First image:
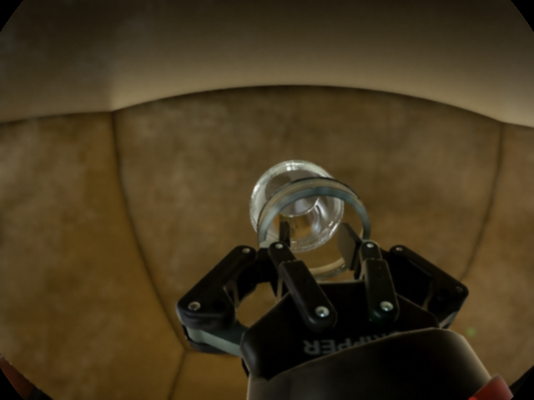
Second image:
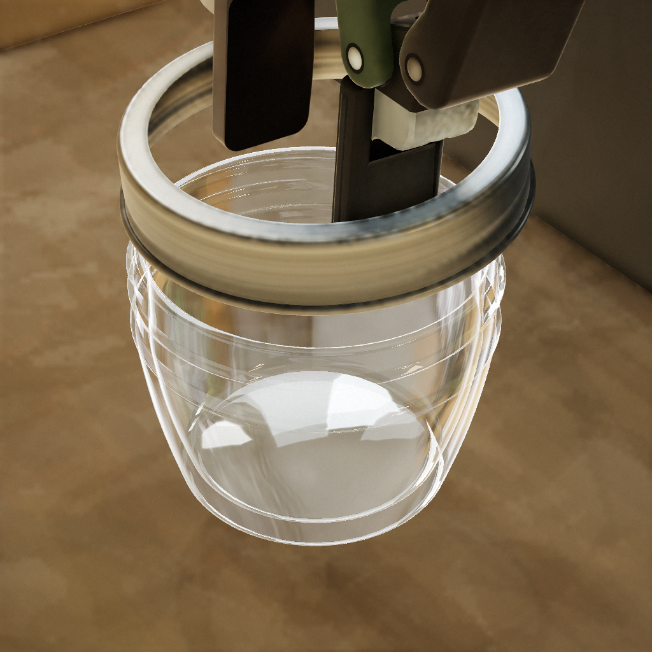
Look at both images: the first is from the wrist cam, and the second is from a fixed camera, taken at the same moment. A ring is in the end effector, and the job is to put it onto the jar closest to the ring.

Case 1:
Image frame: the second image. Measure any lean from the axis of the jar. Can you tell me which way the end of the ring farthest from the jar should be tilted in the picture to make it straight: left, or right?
Right

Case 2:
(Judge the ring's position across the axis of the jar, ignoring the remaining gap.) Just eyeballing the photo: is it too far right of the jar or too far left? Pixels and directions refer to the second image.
It's too far right.

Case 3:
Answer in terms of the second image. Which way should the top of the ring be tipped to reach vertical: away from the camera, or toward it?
away

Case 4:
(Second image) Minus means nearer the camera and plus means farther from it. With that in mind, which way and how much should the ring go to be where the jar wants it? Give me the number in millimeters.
+10.7 mm
